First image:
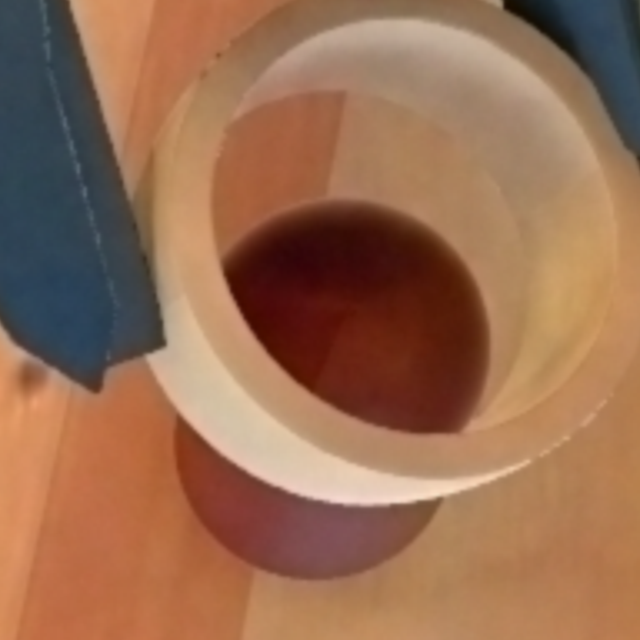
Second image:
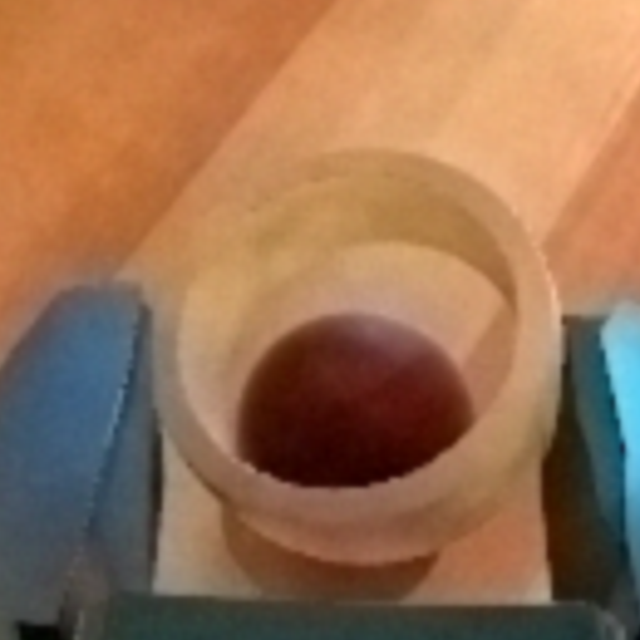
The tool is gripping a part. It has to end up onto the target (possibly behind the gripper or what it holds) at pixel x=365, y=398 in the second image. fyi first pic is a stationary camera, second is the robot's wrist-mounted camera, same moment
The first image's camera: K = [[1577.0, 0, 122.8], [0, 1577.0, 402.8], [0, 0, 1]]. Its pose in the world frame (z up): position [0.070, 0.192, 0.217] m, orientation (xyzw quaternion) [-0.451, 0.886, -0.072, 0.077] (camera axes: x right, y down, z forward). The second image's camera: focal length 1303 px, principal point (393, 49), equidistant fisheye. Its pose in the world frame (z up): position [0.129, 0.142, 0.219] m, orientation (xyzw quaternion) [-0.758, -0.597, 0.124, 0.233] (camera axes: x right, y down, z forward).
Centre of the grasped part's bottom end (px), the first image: (350, 273)
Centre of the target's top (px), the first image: (349, 307)
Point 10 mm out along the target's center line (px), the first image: (357, 278)
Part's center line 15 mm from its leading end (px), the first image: (419, 222)
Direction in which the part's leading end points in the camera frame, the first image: [-0.22, 0.19, 0.96]
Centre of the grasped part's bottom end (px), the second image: (374, 381)
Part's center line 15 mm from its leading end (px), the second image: (344, 325)
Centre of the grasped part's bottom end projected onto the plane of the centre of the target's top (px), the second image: (367, 404)
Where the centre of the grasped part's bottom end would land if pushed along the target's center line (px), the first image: (343, 302)

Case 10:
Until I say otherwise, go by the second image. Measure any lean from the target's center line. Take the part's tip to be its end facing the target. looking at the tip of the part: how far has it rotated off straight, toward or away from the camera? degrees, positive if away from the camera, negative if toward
-2°

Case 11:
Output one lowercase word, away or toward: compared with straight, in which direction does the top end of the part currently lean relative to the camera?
away

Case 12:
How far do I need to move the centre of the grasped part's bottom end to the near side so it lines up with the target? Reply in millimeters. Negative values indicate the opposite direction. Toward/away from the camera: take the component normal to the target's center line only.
-1

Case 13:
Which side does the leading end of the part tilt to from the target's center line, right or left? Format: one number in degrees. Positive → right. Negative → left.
17

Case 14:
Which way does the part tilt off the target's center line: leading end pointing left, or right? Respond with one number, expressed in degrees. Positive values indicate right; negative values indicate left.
17

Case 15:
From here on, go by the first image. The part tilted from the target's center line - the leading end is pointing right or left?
Left

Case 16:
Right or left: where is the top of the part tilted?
right
